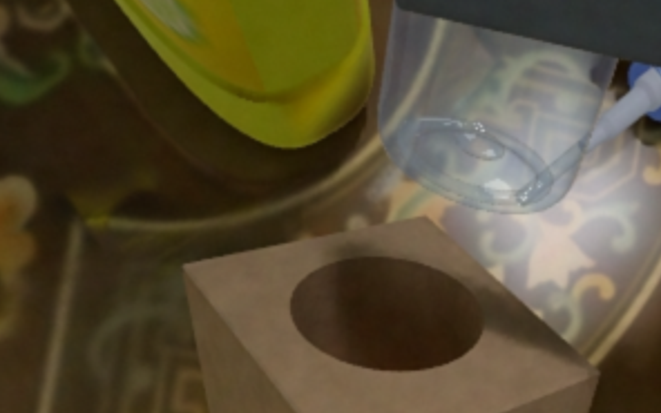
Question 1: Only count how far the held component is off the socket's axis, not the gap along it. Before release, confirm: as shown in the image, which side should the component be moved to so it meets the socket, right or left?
Left

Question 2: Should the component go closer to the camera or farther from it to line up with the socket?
Closer

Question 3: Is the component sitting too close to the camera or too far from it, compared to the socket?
Too far

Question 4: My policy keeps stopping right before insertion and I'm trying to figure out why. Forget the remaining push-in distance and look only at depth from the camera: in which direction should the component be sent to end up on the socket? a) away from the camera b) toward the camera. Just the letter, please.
b

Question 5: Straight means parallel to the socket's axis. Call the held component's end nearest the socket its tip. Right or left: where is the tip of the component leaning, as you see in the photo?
left

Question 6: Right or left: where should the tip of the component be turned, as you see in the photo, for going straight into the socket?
right

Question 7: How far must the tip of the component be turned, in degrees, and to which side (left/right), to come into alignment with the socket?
7 degrees, right
